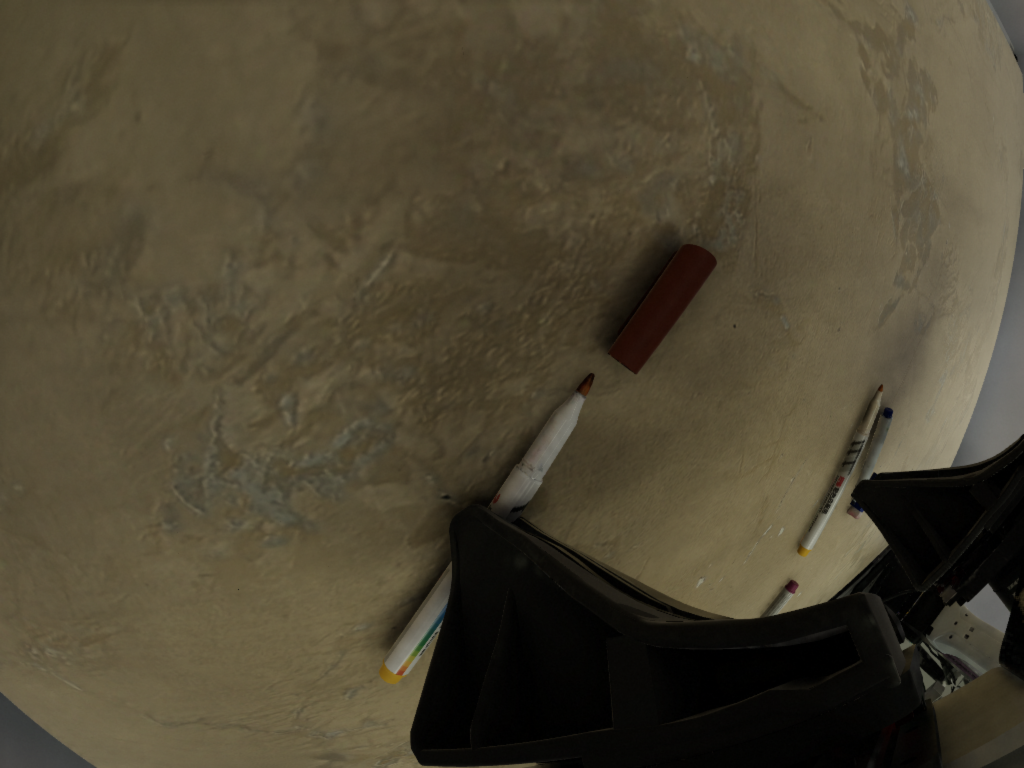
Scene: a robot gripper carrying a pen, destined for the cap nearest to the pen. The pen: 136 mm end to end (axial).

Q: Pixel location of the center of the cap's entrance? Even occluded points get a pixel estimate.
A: (621, 363)
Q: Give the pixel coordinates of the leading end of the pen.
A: (593, 373)
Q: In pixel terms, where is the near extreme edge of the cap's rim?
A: (622, 363)
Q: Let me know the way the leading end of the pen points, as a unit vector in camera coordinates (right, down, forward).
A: [0.53, -0.85, -0.07]
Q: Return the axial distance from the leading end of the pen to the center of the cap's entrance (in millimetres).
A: 7.5 mm
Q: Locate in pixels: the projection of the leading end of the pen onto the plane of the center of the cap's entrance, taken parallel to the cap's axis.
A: (607, 353)
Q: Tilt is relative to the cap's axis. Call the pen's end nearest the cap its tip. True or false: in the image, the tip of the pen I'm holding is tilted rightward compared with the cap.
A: False
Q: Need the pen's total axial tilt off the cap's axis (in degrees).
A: 6 degrees
